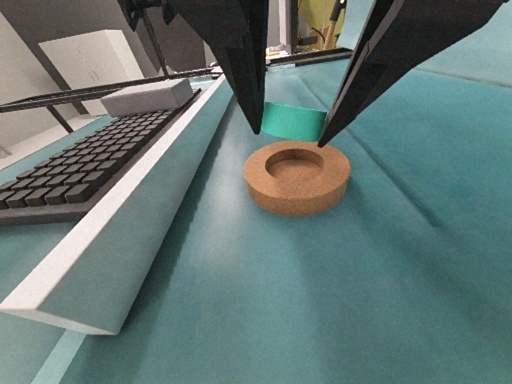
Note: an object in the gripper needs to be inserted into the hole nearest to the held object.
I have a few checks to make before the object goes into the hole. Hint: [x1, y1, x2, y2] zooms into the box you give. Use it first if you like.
[220, 70, 360, 210]
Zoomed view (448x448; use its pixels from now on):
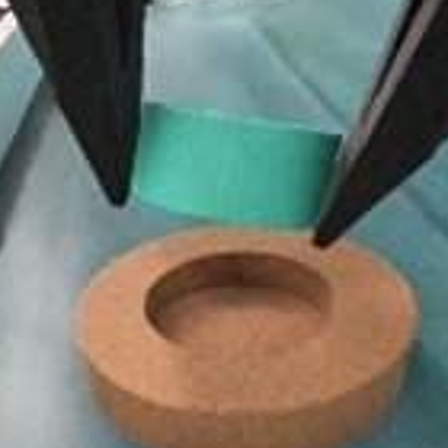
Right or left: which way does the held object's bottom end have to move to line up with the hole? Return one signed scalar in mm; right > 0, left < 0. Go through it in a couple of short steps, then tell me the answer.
Lower end at (221, 207), hole at (236, 297)
Gap along the axis ≈ 21.4 mm
Pushed straight in, it lands at (222, 286)
Its miss has a component of 13.9 px left
Scale that way ≈ 4.04 px/mm
Offset = 13.9 / 4.04 = 3.4 mm
=> 3.4
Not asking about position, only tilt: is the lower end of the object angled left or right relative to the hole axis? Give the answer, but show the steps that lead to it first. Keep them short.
Lower end at (221, 207)
10 mm back along its center line: (232, 161)
If it were straight, that would be at (221, 163)
The difference has a component of 10.9 px right
At about 4.61 px/mm, that's 10.9 / 4.61 = 2.4 mm
Its rear end leans asin(2.4 / 10) = 14° that way, so its lower end points left
=> left
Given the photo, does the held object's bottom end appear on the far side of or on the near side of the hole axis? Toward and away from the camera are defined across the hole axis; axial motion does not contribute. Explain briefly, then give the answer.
Lower end at (221, 207), hole at (236, 297)
Gap along the axis ≈ 21.4 mm
Pushed straight in, it lands at (222, 286)
Its miss has a component of 11.8 px to the far side
Scale that way ≈ 2.17 px/mm
Offset = 11.8 / 2.17 = 5.4 mm
=> far side
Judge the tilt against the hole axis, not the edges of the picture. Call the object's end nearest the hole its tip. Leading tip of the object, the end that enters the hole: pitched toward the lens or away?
Toward the lens
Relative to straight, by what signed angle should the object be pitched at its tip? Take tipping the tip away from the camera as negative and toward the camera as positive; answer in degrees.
-17°
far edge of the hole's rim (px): (235, 251)
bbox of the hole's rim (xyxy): [143, 251, 335, 356]
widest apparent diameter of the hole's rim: 193 px
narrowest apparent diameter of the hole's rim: 105 px
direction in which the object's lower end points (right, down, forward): [-0.15, 0.87, 0.46]
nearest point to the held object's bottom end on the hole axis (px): (237, 216)
